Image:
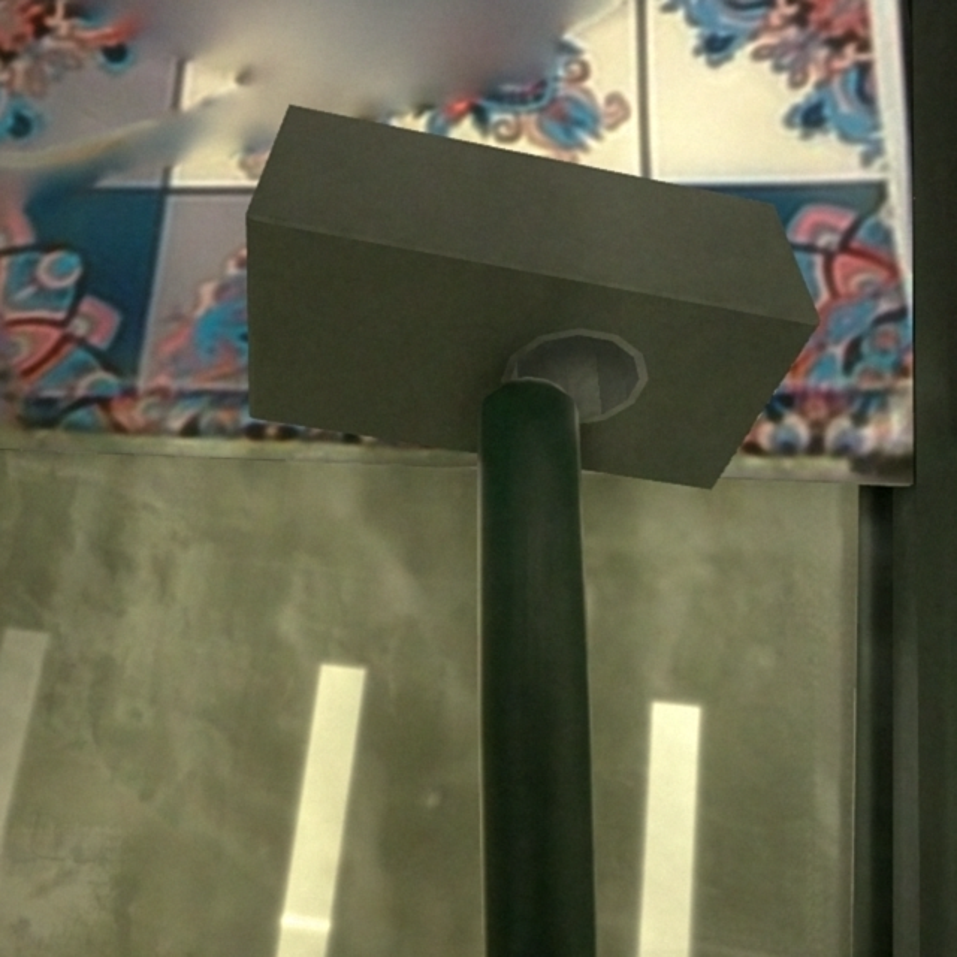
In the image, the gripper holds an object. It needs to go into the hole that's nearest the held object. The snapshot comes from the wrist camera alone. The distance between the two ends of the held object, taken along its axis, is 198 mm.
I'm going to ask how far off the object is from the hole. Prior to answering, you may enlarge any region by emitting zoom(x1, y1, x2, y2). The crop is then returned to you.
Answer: zoom(330, 300, 730, 700)
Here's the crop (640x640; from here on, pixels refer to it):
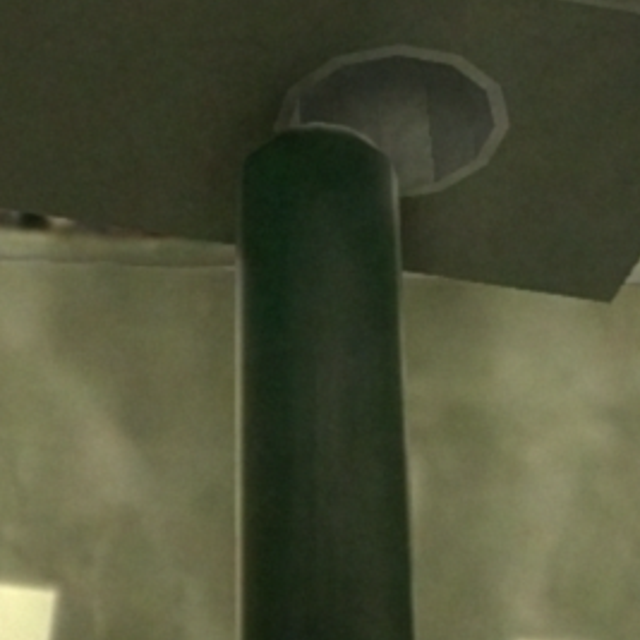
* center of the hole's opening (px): x=390, y=127
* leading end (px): x=315, y=146
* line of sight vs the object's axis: 51 degrees
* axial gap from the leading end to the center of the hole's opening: 1.9 mm
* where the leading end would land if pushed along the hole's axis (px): x=315, y=131

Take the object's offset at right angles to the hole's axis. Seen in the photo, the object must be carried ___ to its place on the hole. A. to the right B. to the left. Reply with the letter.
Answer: A

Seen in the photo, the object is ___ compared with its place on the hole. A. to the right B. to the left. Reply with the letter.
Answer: B

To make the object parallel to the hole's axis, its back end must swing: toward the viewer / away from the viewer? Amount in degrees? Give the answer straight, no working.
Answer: toward, 8 degrees
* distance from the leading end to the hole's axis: 6.5 mm
